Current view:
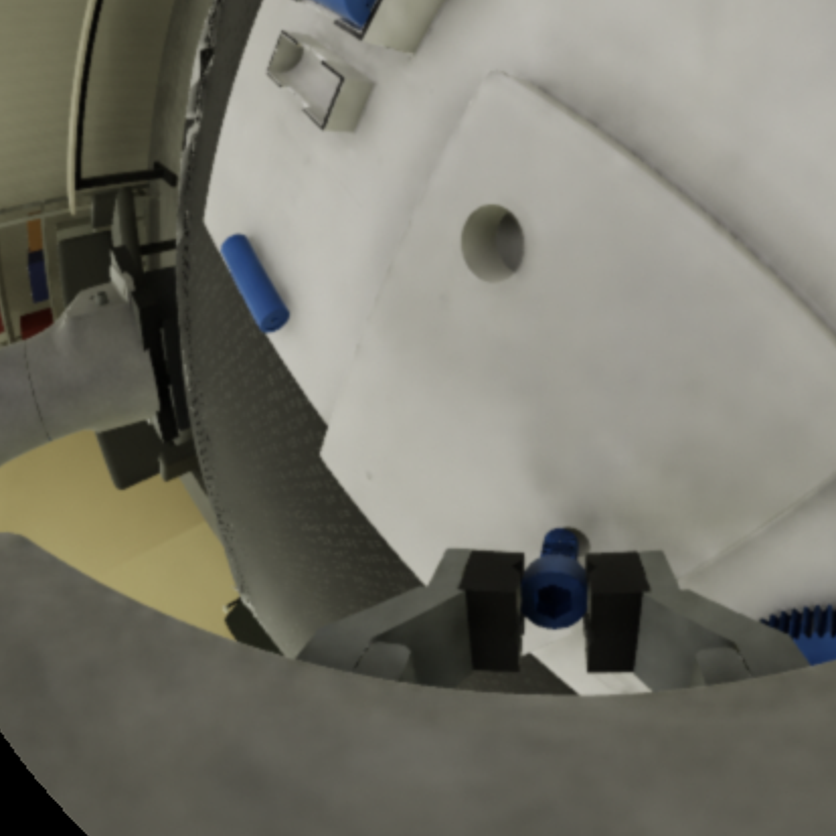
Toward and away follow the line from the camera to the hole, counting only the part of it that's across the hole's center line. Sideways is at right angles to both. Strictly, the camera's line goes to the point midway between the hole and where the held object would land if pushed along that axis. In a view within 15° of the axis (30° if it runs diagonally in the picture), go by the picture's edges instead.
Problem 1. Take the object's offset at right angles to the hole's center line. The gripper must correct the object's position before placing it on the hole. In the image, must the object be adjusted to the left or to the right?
To the right
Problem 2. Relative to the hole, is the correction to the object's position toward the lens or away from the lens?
Away from the lens
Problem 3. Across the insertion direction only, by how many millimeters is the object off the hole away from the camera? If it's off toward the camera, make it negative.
-3.1 mm
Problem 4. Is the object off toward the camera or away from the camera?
toward the camera
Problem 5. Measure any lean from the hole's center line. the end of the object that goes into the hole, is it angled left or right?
left
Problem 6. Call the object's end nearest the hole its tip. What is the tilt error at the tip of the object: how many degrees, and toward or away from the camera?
28° away from the camera
